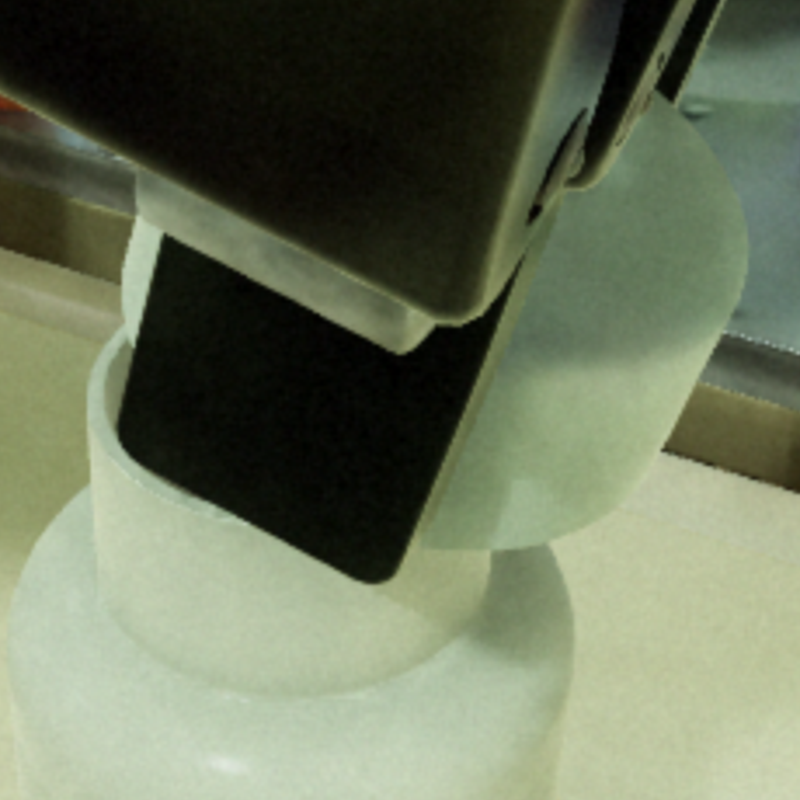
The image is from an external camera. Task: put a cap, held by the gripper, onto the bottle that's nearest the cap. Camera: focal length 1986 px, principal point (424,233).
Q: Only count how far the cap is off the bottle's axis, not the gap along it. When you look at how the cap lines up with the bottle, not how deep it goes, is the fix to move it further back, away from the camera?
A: Yes

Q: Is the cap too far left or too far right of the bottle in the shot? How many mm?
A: Right, 8.3 mm

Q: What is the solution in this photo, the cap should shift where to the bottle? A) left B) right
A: A

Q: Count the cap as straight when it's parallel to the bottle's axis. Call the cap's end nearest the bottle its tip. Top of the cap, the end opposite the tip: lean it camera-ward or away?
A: Away

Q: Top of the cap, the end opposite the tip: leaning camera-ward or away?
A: Camera-ward

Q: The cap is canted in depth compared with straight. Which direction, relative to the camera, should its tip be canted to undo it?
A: Toward the camera

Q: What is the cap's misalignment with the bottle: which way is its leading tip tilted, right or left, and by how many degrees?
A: Left, 14 degrees

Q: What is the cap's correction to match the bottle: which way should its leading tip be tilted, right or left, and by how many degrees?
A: Right, 14 degrees
